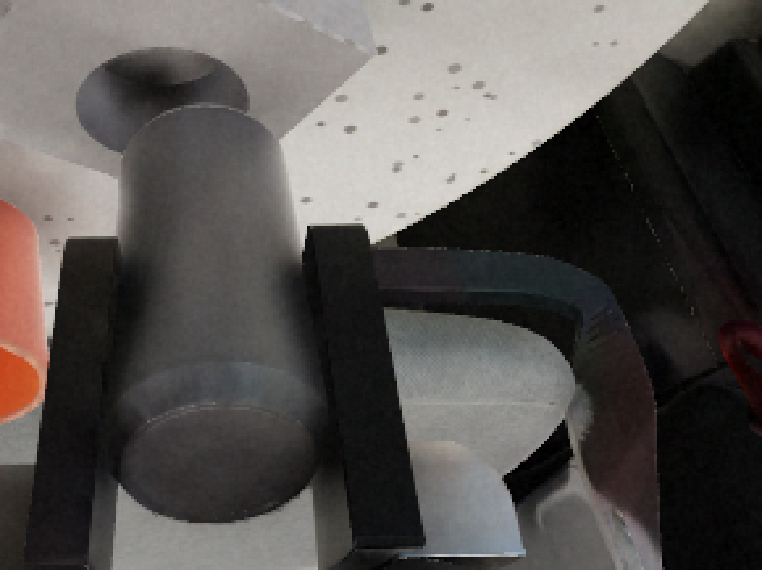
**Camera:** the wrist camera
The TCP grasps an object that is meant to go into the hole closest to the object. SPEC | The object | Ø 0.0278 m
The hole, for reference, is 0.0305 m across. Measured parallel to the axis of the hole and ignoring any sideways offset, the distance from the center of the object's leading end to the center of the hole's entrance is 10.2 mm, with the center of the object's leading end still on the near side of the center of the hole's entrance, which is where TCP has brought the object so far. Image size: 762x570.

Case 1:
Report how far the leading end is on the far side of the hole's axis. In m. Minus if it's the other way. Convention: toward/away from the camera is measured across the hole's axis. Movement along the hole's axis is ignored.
0.0019
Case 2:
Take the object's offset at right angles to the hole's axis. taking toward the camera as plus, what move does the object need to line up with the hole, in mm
+1.9 mm
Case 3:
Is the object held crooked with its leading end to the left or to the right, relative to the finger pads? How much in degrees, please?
Left, 2°
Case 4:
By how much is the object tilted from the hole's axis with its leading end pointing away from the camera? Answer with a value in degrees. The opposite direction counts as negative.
14
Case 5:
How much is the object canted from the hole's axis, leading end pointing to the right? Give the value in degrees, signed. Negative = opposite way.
0
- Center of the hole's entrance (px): [162, 107]
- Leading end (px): [202, 159]
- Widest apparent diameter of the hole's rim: 173 px
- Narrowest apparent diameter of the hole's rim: 112 px
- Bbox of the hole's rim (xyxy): [75, 47, 248, 159]
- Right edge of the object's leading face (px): [275, 156]
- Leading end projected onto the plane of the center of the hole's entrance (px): [200, 112]
